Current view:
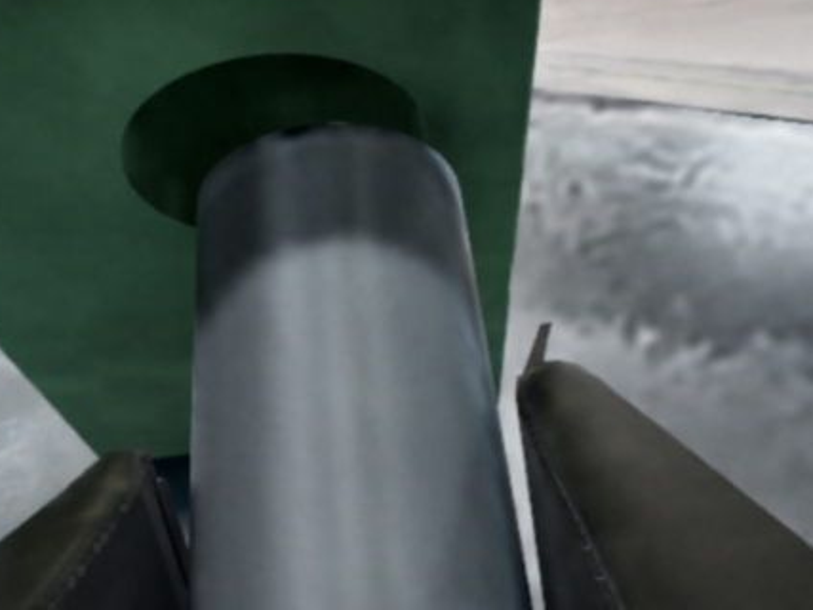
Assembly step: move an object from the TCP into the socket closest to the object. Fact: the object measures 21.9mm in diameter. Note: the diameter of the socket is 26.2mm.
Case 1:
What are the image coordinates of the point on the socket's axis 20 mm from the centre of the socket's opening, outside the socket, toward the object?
(296, 368)

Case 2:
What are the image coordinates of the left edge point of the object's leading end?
(198, 211)

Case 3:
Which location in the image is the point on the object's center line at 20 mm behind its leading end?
(345, 414)

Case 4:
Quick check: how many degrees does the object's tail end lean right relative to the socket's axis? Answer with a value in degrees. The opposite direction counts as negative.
-2

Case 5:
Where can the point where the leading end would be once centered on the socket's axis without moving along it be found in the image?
(282, 205)

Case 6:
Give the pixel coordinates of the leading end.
(329, 202)

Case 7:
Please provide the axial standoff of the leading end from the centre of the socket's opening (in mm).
5.0

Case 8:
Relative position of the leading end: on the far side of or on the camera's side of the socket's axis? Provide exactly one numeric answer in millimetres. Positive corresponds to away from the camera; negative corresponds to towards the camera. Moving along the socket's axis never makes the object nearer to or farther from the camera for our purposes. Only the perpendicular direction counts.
0.3

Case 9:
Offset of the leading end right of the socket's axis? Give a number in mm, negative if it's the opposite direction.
4.0

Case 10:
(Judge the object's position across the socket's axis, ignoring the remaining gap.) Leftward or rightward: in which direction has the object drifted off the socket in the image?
Rightward

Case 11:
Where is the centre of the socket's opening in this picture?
(277, 156)

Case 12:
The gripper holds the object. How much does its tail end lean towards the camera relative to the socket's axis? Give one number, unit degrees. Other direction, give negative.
6

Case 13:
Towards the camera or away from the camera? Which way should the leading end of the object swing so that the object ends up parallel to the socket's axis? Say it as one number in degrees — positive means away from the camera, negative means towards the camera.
-6

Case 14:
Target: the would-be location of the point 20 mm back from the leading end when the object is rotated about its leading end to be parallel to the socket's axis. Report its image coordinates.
(356, 425)

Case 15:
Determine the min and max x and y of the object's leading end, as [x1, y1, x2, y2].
[198, 111, 458, 277]

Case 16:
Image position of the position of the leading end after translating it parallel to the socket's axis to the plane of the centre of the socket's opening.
(324, 153)
